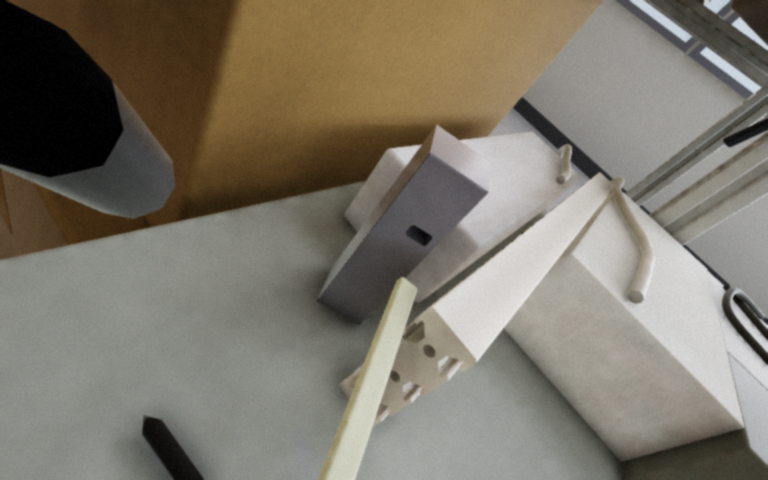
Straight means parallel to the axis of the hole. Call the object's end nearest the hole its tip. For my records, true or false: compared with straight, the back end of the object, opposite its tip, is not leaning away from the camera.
False

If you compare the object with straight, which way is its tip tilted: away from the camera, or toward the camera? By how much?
Toward the camera, 3 degrees

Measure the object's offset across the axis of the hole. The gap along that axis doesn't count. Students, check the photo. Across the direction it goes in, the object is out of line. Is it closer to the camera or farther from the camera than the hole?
Farther

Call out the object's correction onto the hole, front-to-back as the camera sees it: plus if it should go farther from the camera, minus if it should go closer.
-7 mm

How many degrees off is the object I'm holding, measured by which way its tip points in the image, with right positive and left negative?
6°

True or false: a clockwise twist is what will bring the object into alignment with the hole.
False

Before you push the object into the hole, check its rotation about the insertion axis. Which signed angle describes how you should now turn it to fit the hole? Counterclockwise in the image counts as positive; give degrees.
+7°
